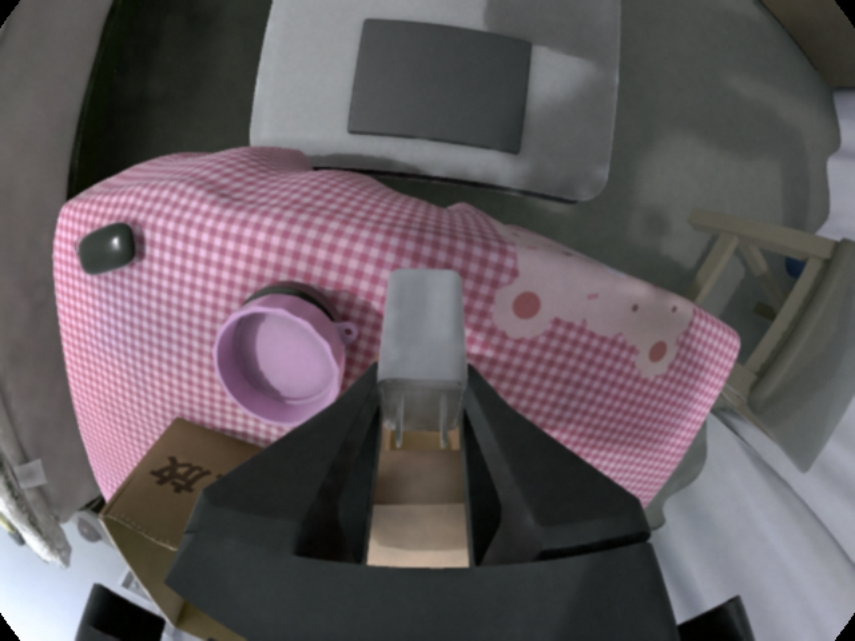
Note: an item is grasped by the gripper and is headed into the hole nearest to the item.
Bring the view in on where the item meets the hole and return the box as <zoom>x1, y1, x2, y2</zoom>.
<zoom>320, 230, 630, 540</zoom>
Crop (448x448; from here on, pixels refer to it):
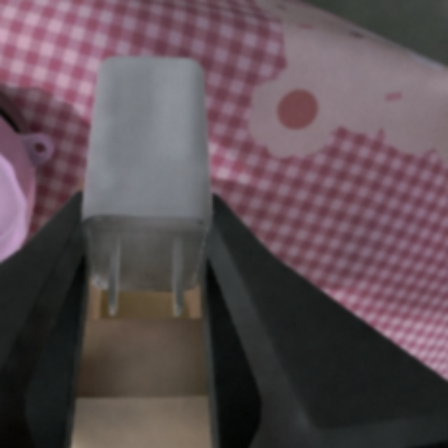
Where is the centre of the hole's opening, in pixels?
(145, 265)
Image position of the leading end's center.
(146, 217)
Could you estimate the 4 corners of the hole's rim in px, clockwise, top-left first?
(99, 223), (187, 222), (205, 317), (90, 319)
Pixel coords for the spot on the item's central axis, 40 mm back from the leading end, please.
(149, 125)
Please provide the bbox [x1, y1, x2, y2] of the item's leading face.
[99, 152, 189, 292]
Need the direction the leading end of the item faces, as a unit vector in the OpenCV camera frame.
[-0.03, 0.62, 0.78]
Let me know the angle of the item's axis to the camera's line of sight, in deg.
29°
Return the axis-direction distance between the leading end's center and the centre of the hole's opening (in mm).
16 mm
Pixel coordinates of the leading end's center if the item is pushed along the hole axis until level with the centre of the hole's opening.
(146, 265)
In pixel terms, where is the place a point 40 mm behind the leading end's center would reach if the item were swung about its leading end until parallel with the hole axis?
(147, 75)
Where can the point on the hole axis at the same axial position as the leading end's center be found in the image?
(145, 217)
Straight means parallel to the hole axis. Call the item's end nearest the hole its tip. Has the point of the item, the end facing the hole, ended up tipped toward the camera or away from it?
Away from it
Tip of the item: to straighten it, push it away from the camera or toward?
Toward
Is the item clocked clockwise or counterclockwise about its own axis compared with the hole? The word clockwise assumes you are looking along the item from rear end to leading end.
clockwise
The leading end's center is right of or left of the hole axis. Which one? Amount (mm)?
0 mm
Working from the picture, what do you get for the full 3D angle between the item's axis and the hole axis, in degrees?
30°
